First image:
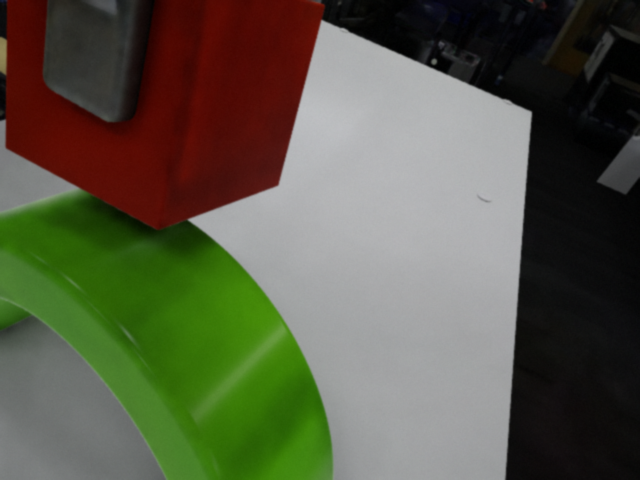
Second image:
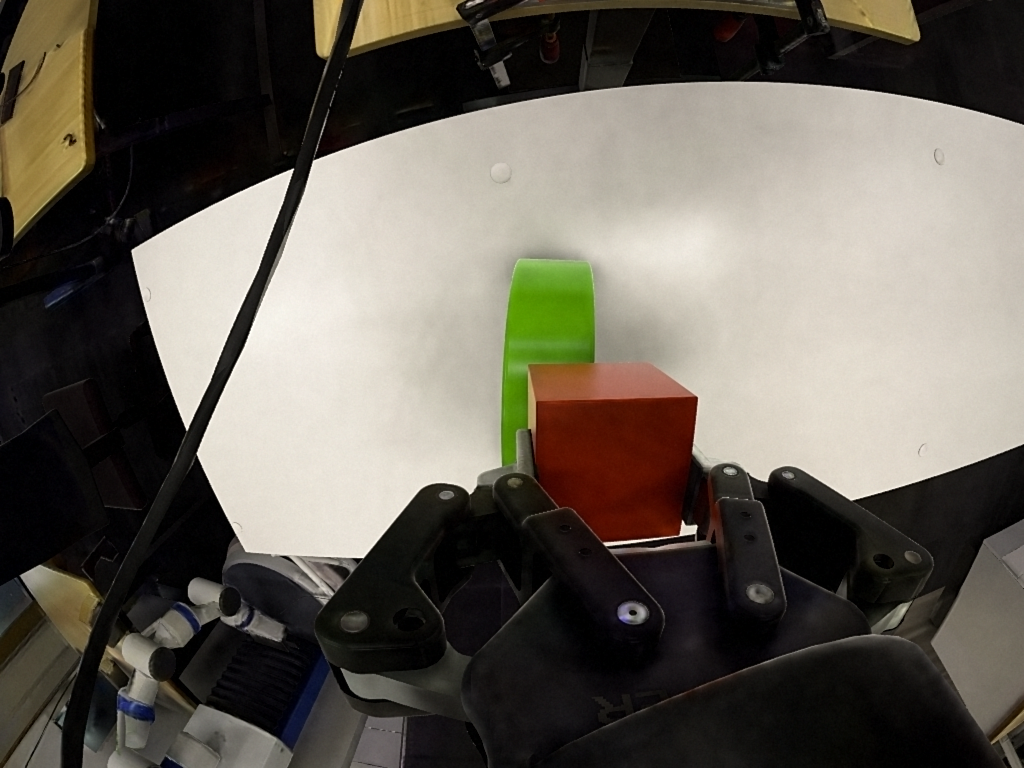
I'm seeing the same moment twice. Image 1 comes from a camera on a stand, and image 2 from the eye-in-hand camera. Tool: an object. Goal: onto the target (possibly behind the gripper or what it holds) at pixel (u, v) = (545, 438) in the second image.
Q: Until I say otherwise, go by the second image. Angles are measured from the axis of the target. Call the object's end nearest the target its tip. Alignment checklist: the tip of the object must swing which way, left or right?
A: right
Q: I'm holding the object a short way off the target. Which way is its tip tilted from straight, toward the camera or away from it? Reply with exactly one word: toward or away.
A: away
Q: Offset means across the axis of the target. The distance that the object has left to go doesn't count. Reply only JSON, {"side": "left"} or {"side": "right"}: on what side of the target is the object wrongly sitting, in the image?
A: {"side": "right"}
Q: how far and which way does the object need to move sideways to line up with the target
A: 19 mm left
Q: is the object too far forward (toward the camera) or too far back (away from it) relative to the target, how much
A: too far forward, 13 mm
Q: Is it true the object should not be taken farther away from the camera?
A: No
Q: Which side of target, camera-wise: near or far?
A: Near.
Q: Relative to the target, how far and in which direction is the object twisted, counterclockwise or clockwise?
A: It's twisted 1.7° counterclockwise.
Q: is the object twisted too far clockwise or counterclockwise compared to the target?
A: counterclockwise
